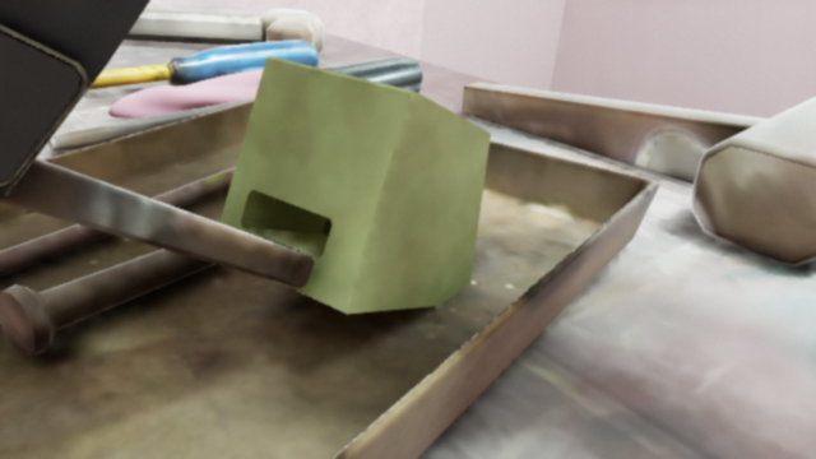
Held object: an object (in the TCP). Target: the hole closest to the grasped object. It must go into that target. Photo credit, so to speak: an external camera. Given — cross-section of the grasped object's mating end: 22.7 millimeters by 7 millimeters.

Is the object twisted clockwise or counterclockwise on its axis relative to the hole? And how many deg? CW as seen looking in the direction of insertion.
counterclockwise, 3 degrees

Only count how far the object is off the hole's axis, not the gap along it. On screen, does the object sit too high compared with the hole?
No

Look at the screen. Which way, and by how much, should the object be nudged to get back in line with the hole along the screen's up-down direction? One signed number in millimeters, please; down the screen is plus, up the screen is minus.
-8.5 mm

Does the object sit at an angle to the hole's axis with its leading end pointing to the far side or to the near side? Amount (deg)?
near side, 8 degrees

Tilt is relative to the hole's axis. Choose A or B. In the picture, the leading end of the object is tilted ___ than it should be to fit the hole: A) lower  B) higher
A

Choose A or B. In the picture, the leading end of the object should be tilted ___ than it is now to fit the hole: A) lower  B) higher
B

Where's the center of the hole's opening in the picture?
(284, 222)

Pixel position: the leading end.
(277, 260)

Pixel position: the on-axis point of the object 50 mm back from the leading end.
(53, 188)

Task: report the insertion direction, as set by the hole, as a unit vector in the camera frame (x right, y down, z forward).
[0.46, 0.07, 0.88]

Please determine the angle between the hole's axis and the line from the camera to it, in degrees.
39 degrees

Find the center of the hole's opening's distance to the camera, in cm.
14.7 cm

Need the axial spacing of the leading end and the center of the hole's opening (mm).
1.6 mm

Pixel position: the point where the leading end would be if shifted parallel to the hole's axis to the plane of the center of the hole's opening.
(281, 261)
